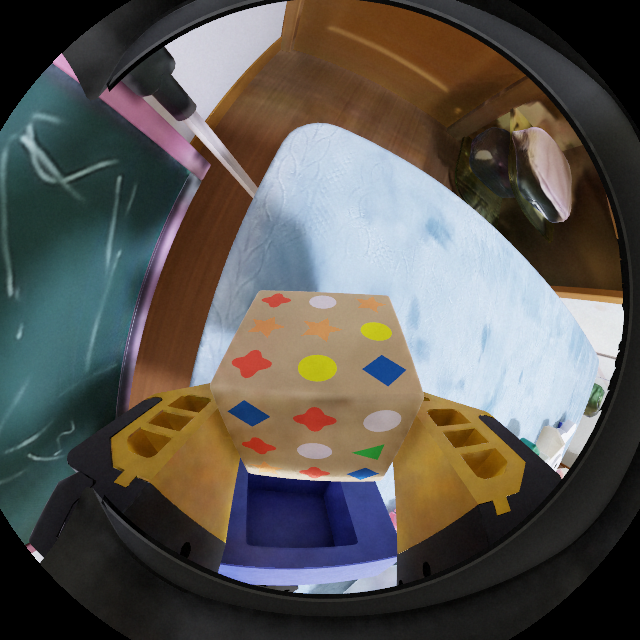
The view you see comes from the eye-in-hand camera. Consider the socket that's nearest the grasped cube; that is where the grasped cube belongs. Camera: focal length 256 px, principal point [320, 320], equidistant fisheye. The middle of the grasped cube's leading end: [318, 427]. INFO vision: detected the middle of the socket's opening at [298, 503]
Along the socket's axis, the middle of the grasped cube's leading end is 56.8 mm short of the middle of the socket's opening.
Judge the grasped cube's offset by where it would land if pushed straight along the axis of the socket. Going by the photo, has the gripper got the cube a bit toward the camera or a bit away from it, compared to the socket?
A bit away from the camera, 6 mm.
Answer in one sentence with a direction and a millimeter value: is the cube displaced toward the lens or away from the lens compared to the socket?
It is displaced 6 mm away from the lens.
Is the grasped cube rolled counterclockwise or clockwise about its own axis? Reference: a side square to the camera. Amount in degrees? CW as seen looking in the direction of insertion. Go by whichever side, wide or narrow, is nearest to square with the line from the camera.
clockwise, 2°
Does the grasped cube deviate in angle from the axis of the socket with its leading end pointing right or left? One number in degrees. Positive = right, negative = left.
10
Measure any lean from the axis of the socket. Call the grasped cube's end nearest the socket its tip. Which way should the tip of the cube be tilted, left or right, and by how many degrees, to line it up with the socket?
Left, 10 degrees
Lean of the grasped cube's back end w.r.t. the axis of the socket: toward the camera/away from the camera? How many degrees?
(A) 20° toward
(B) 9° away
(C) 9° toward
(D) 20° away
A
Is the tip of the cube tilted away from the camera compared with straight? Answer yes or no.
yes
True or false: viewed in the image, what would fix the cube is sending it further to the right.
True
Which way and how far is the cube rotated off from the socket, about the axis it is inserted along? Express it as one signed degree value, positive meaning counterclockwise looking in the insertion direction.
-10°
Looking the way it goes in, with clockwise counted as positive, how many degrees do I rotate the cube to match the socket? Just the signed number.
-10
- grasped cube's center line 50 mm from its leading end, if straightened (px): [352, 329]
